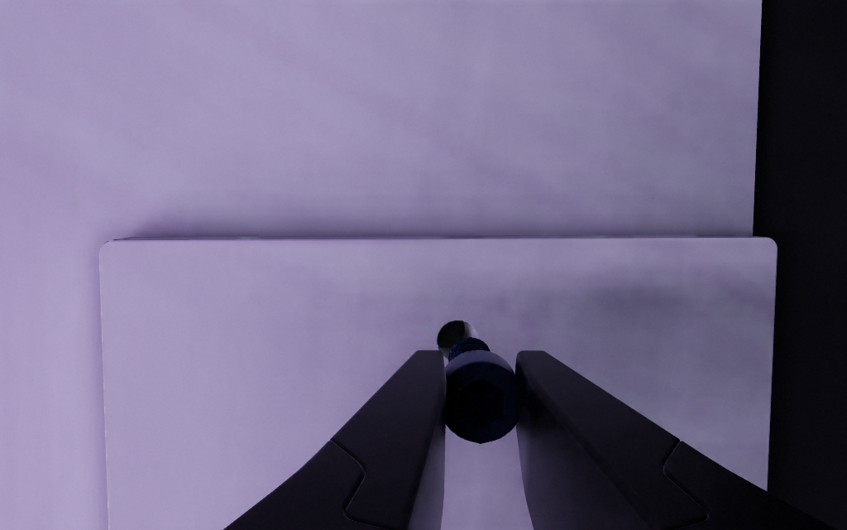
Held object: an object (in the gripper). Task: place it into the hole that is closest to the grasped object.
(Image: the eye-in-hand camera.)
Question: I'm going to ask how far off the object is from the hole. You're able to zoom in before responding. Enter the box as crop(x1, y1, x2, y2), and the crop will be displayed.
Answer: crop(370, 240, 540, 410)
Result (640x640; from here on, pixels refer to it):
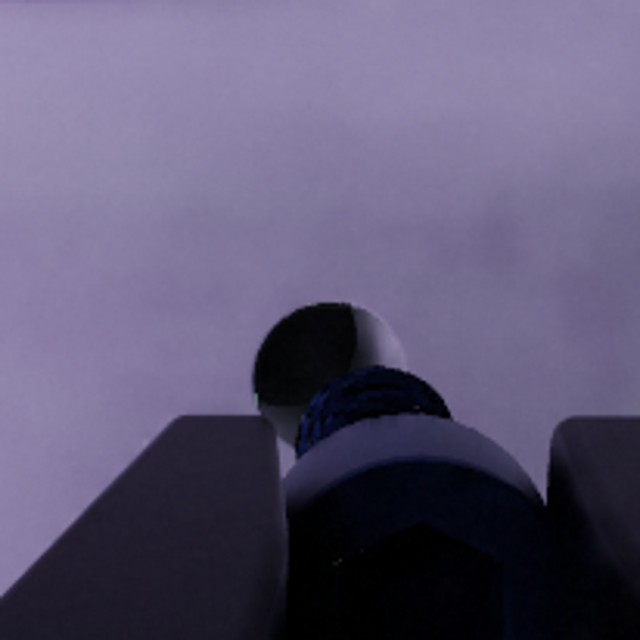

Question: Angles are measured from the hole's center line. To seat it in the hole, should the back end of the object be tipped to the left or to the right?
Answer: right

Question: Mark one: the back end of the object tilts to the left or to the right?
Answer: left

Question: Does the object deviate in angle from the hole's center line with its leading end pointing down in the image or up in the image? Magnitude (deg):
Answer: up, 2°

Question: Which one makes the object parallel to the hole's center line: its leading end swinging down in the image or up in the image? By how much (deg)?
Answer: down, 2°

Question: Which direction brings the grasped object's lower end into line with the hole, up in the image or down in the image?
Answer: down

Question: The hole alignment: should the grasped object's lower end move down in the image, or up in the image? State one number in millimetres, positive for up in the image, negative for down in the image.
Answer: -1.6
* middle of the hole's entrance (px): [329, 378]
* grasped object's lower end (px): [375, 443]
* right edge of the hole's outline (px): [403, 376]
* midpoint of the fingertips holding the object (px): [383, 537]
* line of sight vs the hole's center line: 15°
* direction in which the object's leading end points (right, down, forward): [0.00, -0.11, 0.99]
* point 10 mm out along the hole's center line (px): [363, 412]
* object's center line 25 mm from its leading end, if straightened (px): [504, 575]
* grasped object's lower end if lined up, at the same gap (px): [427, 475]
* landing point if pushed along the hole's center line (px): [285, 351]
